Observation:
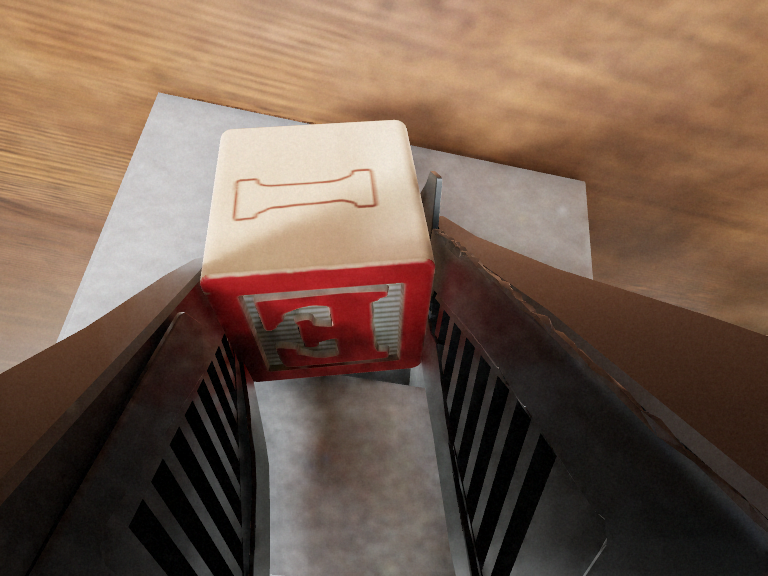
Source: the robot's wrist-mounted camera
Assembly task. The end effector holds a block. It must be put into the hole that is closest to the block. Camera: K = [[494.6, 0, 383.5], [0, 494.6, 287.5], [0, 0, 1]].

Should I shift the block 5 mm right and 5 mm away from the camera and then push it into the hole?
No. Swing the block's rear end 12° right and 10° toward the camera, pivoting on its leading end. Roll it 11° clockwise, as seen from its rear end. Then make that move, and slide it straight in.
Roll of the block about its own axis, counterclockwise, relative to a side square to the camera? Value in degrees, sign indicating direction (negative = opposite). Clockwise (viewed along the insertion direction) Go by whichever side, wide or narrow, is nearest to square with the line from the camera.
-4
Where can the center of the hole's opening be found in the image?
(356, 300)
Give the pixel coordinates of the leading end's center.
(332, 304)
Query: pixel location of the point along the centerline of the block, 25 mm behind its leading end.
(319, 211)
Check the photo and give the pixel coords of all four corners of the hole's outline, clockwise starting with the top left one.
(293, 221), (436, 247), (426, 388), (262, 363)
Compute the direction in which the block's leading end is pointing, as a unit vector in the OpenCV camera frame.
[-0.01, 0.59, 0.81]
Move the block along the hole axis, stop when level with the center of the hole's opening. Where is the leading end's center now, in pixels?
(329, 316)
